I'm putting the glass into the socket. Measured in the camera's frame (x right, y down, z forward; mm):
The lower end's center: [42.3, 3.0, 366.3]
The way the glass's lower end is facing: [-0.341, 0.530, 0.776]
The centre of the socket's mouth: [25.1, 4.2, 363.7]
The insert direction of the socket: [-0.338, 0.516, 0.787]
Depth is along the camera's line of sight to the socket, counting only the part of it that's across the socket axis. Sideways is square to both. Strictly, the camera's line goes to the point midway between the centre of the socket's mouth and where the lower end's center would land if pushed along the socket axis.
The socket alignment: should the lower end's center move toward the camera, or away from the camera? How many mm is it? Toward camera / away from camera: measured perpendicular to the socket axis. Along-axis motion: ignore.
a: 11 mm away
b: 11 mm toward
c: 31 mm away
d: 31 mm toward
b
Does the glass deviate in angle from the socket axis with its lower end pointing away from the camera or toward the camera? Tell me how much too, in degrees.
0.9° toward
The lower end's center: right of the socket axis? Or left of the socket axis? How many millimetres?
12 mm right
